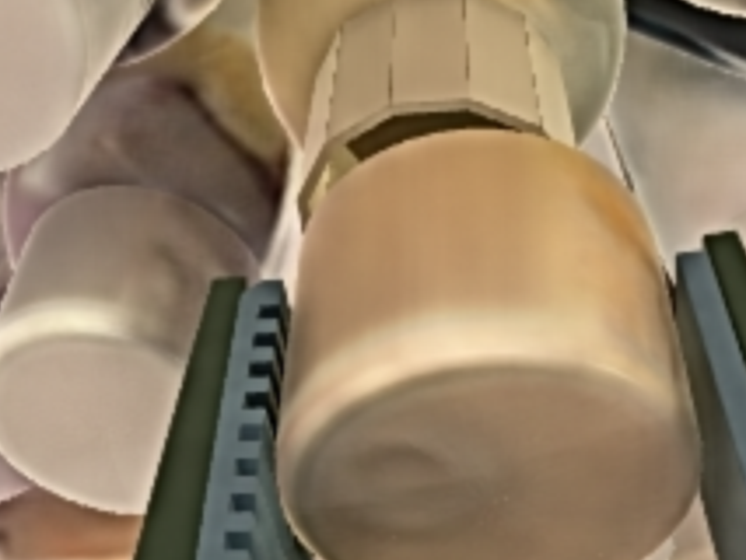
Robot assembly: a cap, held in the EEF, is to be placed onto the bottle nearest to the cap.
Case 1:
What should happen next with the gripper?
Shift the cap 3.8 mm left and 0.7 mm toward the camera. Then slide it straight on.
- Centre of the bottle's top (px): (442, 222)
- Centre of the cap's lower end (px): (479, 276)
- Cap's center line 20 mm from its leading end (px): (489, 404)
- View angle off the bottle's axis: 37°
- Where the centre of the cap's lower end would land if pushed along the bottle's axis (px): (475, 225)
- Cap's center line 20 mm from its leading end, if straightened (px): (488, 403)
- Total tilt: 0°
